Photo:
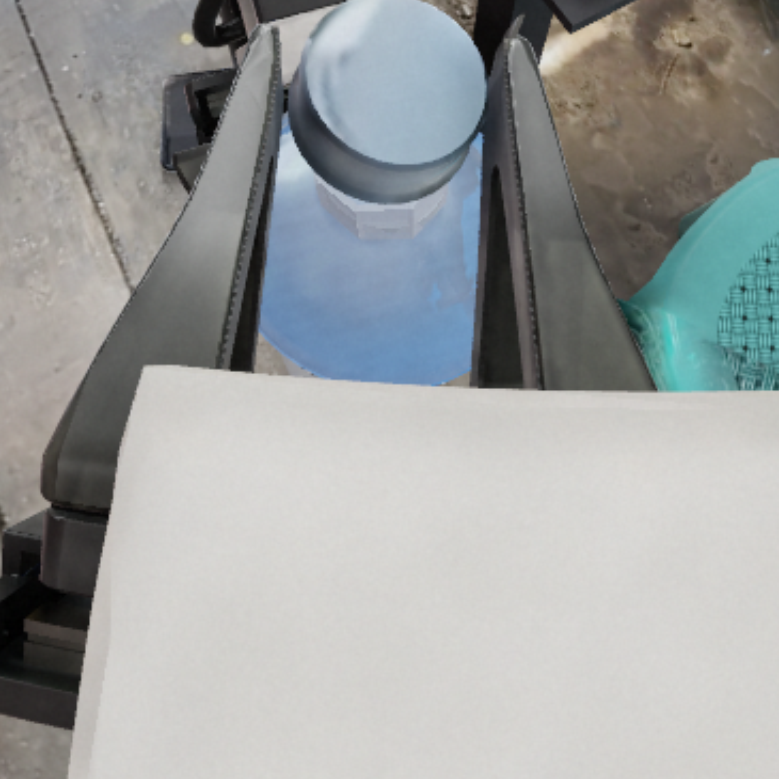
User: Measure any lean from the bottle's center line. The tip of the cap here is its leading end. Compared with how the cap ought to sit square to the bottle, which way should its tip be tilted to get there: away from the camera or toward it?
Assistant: Toward it

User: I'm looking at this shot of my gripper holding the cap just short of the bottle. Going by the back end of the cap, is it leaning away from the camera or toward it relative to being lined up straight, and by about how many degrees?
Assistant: Toward the camera, 10°

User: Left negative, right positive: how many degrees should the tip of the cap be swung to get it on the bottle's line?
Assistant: 12°

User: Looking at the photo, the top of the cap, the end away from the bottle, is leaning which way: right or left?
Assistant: right
